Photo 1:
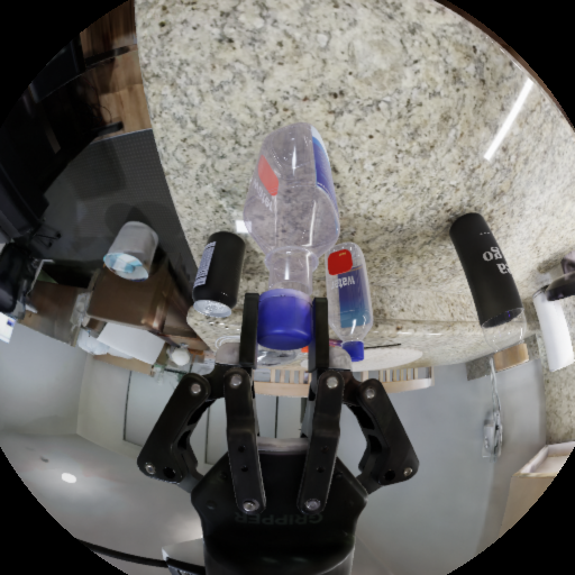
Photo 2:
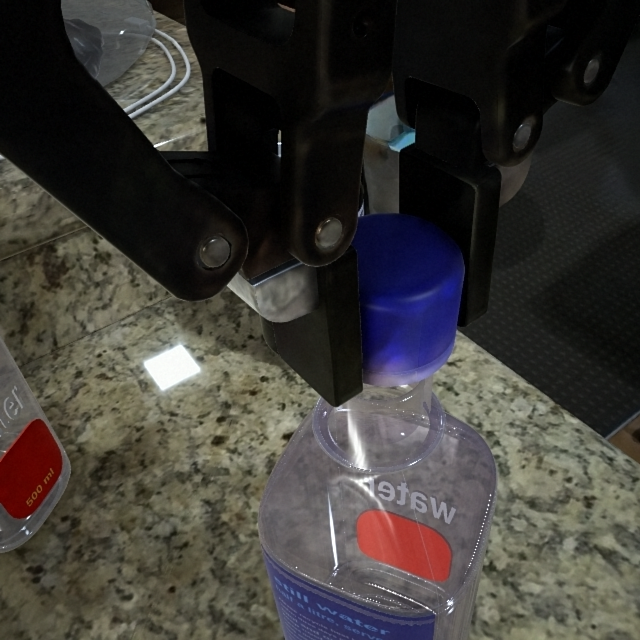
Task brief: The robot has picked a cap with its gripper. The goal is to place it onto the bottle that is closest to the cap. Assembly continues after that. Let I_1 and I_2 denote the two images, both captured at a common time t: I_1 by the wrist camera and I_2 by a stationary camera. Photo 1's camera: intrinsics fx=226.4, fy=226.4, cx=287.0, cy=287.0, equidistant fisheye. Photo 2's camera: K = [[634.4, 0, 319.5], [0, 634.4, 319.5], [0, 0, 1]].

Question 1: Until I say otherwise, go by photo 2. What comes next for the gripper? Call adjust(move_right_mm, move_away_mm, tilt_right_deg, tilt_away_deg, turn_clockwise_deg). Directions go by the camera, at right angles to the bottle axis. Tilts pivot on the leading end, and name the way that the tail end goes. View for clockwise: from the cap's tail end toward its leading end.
adjust(-1.7, -2.5, -2, 4, 0)
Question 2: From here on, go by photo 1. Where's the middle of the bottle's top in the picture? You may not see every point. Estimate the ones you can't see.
(290, 291)
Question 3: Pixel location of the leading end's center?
(284, 302)
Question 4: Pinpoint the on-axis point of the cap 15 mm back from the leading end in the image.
(283, 328)
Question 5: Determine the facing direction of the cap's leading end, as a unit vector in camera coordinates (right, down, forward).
[0.02, -0.84, 0.54]
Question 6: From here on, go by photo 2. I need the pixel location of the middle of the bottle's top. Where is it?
(377, 363)
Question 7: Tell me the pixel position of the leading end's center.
(384, 332)
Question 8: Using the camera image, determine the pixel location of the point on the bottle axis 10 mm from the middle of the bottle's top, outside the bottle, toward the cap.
(377, 331)
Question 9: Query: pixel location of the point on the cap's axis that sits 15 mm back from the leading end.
(387, 283)
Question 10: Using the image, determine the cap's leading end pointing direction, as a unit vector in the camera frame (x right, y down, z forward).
[0.04, 0.69, 0.72]
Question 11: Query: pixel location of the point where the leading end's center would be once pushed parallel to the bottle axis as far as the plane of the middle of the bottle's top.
(384, 355)
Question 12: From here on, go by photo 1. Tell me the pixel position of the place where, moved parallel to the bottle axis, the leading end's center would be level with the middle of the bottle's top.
(285, 291)
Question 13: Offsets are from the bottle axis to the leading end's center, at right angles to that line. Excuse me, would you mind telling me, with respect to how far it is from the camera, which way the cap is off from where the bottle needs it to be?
Too far from the camera
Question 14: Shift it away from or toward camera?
Toward
